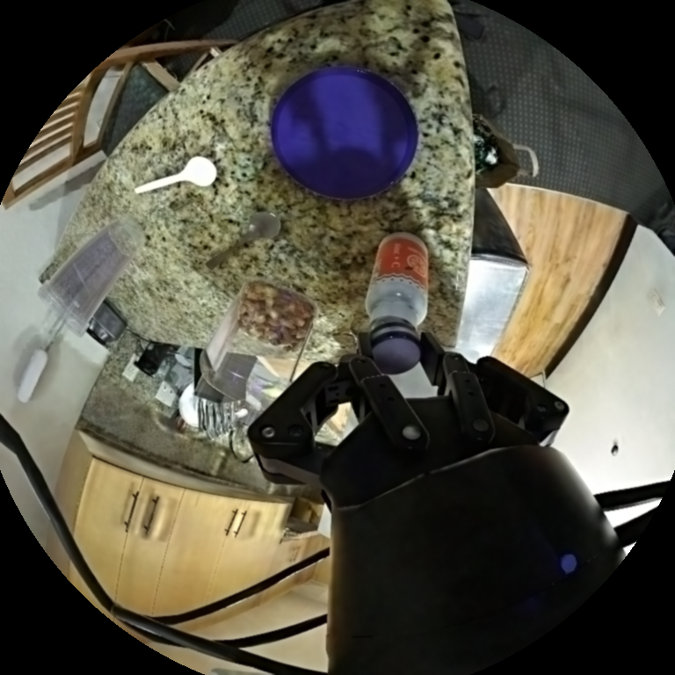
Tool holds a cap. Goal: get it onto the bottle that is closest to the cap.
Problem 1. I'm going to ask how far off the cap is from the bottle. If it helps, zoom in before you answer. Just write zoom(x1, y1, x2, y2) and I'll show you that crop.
zoom(320, 280, 420, 380)
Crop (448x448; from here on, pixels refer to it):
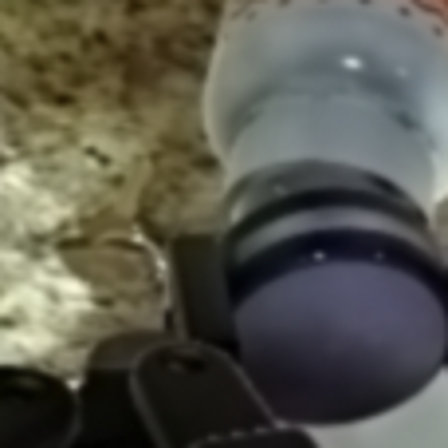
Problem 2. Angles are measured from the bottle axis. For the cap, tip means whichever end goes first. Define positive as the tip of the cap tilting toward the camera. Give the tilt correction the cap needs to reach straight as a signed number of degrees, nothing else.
13
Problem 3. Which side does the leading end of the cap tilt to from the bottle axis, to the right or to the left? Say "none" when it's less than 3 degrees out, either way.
Left
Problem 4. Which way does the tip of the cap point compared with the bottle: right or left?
Left
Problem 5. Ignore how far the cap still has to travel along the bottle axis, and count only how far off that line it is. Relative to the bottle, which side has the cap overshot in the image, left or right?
Right
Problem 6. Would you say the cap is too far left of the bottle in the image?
No
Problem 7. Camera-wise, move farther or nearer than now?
Nearer
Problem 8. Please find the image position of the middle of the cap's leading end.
(323, 282)
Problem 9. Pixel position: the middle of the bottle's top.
(324, 232)
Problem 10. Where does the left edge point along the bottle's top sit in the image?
(217, 215)
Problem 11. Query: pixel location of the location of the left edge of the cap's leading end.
(201, 282)
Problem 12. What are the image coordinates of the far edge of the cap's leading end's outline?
(314, 366)
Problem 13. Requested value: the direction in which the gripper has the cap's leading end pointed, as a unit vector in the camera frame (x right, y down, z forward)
[0.04, -0.67, 0.74]
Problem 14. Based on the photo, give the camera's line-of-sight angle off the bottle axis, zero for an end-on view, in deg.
53 degrees
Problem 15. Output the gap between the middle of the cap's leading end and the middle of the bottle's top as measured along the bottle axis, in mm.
8.5 mm
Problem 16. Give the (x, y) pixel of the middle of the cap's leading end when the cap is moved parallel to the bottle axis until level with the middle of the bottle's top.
(329, 240)
